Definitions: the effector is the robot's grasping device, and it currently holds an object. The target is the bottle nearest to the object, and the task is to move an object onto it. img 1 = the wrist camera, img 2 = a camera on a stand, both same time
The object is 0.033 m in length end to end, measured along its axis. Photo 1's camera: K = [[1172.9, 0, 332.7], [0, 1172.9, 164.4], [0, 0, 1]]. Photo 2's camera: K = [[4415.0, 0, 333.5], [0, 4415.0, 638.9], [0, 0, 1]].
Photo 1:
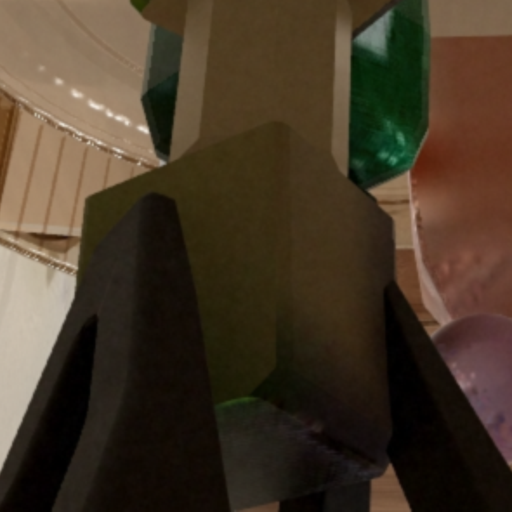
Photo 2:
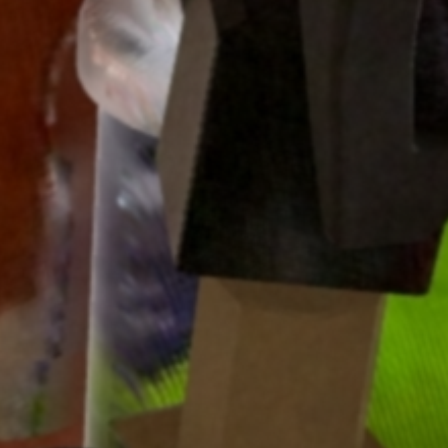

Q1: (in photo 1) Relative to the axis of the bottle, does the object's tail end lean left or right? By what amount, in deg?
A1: Right, 2°

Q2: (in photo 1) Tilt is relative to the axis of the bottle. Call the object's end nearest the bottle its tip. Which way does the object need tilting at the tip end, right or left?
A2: Right

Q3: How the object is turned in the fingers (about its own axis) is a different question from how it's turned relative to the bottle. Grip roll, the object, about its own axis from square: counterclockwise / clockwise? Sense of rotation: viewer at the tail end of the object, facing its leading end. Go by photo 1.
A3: Clockwise

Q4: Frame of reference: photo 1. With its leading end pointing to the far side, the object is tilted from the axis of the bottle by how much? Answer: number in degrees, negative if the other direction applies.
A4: +4
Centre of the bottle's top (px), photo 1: (258, 178)
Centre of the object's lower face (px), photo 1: (241, 212)
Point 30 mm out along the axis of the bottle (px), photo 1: (242, 397)
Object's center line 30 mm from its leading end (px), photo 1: (232, 433)
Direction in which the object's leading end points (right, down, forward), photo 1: [-0.01, -0.81, 0.58]
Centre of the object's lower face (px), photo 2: (291, 222)
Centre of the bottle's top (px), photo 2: (297, 264)
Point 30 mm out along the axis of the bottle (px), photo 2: (329, 54)
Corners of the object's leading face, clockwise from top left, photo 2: (153, 149), (400, 174), (432, 297), (175, 273)
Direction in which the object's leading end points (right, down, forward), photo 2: [-0.19, 0.78, 0.59]
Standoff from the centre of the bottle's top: 5 mm
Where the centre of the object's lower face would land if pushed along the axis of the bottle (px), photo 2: (285, 258)
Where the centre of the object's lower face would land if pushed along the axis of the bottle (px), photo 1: (244, 177)
